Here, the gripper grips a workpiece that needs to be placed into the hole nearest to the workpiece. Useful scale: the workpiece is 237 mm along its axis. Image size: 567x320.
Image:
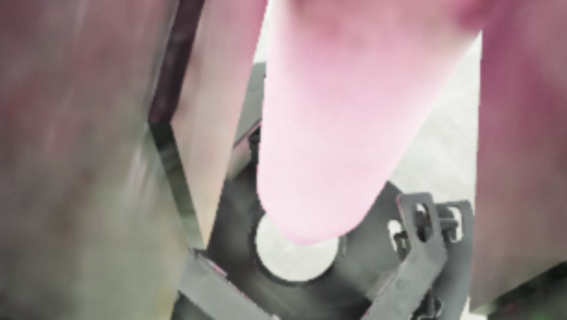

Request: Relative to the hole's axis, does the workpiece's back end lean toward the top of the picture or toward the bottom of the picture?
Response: Up
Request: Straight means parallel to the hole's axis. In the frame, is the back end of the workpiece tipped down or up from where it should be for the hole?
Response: up
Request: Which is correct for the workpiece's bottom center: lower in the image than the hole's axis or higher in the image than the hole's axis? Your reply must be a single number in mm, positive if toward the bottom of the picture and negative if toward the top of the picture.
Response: -5
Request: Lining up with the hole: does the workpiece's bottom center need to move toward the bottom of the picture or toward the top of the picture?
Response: Down
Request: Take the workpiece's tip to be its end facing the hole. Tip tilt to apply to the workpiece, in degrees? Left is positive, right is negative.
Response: -2°
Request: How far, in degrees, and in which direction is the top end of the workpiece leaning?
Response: 2° to the right
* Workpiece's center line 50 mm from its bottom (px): (321, 166)
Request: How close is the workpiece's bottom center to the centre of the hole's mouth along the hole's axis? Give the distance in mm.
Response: Hard to tell when looking along the axis: about 0 to 18 mm. A side view would settle it.
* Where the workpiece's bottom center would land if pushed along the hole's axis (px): (301, 224)
